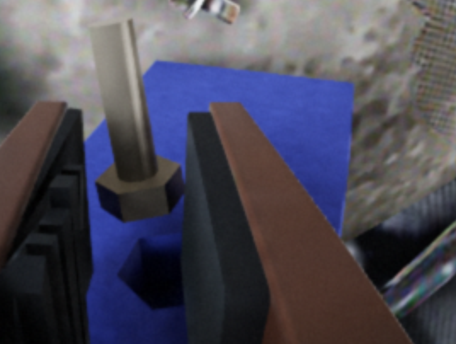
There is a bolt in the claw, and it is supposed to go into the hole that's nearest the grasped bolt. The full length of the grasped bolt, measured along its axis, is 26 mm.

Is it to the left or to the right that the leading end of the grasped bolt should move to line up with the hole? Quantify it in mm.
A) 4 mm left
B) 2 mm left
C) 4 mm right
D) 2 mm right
C
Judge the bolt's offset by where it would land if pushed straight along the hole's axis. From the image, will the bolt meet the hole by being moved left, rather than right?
No
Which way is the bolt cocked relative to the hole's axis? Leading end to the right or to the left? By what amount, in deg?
4° right
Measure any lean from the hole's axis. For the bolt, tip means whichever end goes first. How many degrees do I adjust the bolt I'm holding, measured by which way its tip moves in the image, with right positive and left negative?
-4°
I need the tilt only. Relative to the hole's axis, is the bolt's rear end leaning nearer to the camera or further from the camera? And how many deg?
13° further
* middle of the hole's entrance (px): [173, 268]
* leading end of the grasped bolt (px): [143, 200]
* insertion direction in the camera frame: [0.08, 0.87, 0.48]
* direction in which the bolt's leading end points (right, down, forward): [0.16, 0.95, 0.27]
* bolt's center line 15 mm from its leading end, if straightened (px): [133, 111]
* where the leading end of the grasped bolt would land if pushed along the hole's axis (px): [151, 269]
